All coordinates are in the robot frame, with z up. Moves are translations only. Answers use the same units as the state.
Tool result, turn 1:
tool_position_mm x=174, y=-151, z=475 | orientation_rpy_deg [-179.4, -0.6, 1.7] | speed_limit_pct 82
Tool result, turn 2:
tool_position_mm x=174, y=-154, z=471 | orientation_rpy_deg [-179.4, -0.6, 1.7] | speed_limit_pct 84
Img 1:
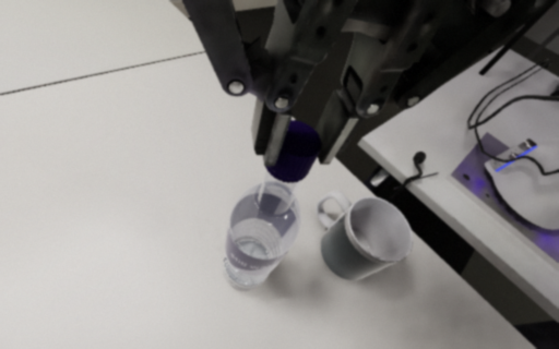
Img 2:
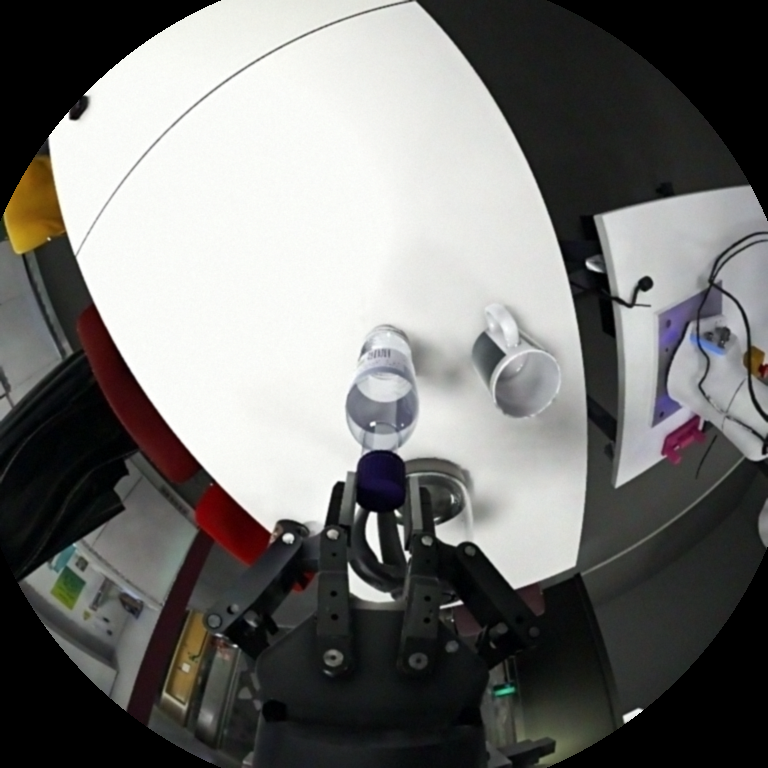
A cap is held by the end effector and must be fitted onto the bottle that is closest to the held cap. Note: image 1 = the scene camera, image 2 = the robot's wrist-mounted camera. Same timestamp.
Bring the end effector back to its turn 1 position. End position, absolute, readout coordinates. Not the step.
x=174, y=-151, z=475
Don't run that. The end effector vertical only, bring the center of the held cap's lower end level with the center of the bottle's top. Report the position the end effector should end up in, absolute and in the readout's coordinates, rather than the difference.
x=174, y=-154, z=437
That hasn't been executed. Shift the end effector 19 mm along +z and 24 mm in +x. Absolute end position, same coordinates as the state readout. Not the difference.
x=198, y=-154, z=490
